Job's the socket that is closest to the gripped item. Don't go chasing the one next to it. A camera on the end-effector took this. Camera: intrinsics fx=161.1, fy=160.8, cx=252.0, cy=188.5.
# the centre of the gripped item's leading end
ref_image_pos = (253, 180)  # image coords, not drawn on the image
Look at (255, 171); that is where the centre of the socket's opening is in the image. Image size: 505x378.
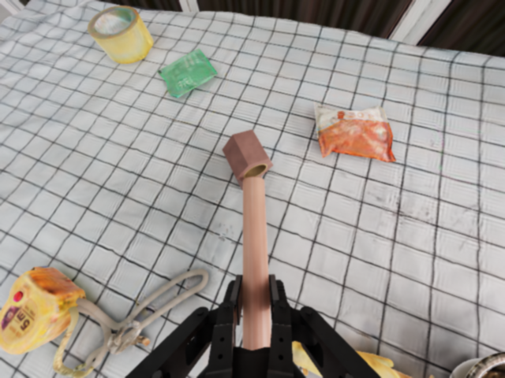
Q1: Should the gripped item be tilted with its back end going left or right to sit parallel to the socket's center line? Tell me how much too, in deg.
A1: right, 24°

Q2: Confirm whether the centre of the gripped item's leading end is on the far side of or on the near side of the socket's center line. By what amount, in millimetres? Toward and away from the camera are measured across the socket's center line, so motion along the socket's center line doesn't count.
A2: Can't tell exactly from this view: probably between 8 mm to the near side and 6 mm to the far side. A closer look or another angle would help.

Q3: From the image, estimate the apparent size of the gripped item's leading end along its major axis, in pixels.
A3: 21 px

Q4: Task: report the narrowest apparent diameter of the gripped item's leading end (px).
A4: 8 px

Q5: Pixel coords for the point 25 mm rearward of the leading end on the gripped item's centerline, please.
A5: (254, 200)

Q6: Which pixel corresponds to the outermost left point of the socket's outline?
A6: (245, 177)

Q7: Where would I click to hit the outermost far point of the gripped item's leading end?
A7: (255, 184)

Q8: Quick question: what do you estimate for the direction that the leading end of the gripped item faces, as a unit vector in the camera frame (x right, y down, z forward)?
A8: [-0.02, -0.95, 0.32]

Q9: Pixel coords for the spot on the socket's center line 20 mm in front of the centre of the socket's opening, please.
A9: (263, 185)

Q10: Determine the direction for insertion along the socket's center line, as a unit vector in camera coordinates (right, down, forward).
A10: [-0.43, -0.85, 0.29]

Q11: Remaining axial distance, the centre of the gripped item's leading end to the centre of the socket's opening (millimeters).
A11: 8 mm

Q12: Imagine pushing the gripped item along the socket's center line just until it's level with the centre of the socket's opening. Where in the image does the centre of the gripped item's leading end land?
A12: (250, 174)
